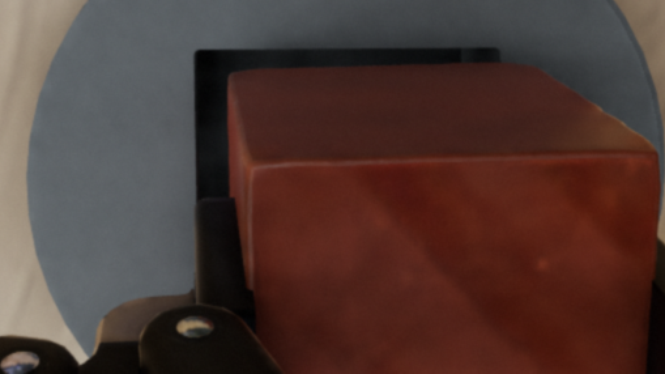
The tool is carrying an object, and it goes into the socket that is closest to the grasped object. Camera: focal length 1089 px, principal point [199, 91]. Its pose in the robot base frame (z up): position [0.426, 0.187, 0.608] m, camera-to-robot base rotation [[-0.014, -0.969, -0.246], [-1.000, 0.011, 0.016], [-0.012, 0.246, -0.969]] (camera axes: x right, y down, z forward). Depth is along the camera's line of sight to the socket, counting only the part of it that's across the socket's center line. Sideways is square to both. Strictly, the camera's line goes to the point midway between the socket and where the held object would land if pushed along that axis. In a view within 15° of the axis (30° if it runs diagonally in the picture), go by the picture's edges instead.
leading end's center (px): [377, 209]
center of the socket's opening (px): [344, 194]
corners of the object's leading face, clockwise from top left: [226, 68], [531, 59], [519, 340], [232, 349]
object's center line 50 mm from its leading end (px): [446, 348]
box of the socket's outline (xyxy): [193, 46, 501, 332]
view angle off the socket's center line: 20.7°
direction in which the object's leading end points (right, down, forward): [-0.01, -0.24, 0.97]
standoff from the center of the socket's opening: 4 mm
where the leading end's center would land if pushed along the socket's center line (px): [373, 200]
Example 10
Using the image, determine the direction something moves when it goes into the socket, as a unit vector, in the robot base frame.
[0.00, 0.00, -1.00]
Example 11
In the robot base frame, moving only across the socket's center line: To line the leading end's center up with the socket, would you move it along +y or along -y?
+y
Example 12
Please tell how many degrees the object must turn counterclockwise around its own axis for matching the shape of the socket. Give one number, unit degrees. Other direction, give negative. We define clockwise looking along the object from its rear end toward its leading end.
-0.9
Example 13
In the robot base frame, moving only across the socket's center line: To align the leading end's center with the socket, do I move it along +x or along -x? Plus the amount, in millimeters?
+x, 1 mm
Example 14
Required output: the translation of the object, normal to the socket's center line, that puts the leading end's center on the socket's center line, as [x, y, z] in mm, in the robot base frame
[1.1, 5.0, 0.0]
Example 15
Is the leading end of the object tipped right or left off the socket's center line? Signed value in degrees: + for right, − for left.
-1.4
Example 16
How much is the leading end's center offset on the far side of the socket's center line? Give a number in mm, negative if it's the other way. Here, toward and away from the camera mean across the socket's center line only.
+3
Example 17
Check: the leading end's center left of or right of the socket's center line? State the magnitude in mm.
right, 4 mm
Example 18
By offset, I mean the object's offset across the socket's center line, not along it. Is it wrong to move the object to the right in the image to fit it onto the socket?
Yes
